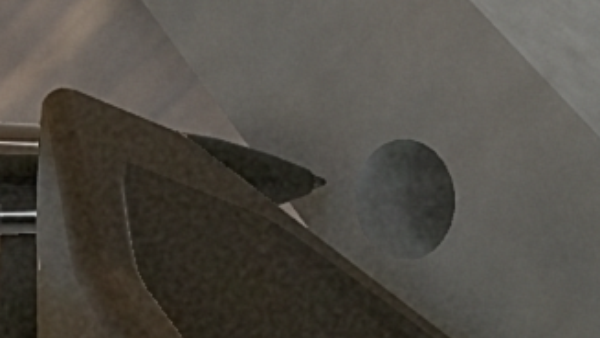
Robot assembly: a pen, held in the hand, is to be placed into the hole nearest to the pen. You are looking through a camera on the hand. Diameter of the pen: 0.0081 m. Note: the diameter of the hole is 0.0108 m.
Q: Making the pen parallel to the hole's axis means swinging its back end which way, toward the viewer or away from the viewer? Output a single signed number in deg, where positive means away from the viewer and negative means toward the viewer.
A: -1

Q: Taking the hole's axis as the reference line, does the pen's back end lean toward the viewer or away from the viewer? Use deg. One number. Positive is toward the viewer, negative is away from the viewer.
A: -1

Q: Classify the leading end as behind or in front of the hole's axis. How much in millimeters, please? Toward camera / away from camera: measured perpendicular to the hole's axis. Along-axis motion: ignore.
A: 9 mm behind

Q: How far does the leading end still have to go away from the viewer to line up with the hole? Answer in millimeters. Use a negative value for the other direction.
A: -9

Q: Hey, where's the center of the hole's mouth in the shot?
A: (403, 199)

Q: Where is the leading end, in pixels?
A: (323, 182)

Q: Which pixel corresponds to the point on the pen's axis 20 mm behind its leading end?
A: (170, 180)

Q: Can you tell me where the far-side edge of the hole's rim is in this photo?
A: (354, 198)

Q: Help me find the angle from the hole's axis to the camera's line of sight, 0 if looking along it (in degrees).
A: 35

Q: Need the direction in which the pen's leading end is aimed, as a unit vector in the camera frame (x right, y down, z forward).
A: [0.70, 0.09, 0.71]

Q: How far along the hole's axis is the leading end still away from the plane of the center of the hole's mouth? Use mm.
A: 1 mm

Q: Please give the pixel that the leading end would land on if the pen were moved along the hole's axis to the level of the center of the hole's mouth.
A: (328, 182)
